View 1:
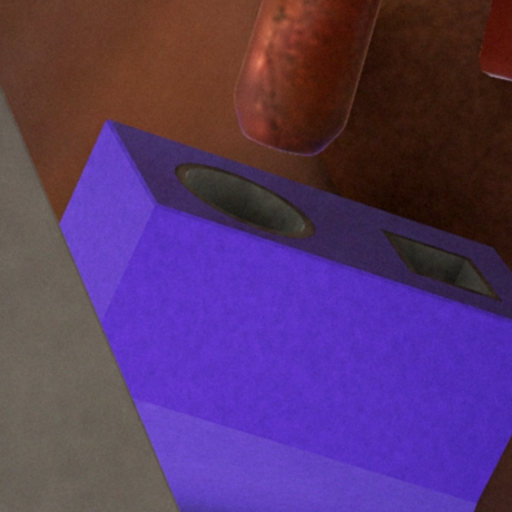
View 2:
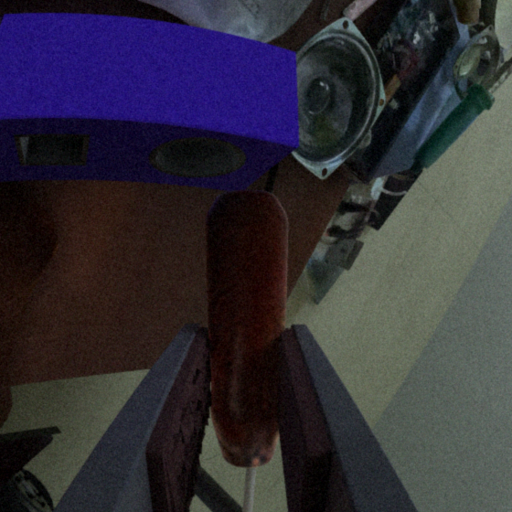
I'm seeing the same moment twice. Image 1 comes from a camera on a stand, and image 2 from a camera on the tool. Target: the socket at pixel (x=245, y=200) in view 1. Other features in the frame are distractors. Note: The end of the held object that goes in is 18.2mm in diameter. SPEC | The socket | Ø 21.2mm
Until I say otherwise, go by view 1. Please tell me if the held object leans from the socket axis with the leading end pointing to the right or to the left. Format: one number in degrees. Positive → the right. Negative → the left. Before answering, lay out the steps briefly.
Leading end at (278, 146)
10 mm back along its center line: (296, 85)
If it were straight, that would be at (304, 90)
The difference has a component of 8.8 px to the left
At about 6.41 px/mm, that's 8.8 / 6.41 = 1.4 mm
Its tail end leans asin(1.4 / 10) = 8° that way, so its leading end points to the right
Final answer: 8
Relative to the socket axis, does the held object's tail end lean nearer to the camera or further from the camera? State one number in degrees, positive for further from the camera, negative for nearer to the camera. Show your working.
If it were straight, the held object would be seen about 75° from end-on
It's seen about 84° from end-on
Its tail end leans 84 - 75 = 9° further from the camera, so its leading end points nearer to the camera
Final answer: 9
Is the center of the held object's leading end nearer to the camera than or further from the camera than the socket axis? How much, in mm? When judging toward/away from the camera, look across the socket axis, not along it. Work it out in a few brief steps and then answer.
View 1: leading end at (278, 146), socket at (245, 200)
View 2: leading end at (246, 192), socket at (197, 159)
Let g be the gap along the axis, d the offset away from view 1's camera, and s the offset to the right in view 1
s ≈ 1.1 mm
In view 1 it looks 9.8 mm out along the axis: 0.96 g + 0.28 d = 9.8
In view 2 it looks 11.1 mm across the axis (right is positive): -0.63 d - 0.78 s = 11.1
Solving: g = 15.7 mm, d = -19.0 mm
Final answer: nearer, 19.0 mm
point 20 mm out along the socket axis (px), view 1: (295, 92)
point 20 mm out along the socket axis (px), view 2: (195, 229)
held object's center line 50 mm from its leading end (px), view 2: (244, 407)
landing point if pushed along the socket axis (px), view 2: (247, 133)
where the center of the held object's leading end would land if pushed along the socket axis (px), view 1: (237, 233)
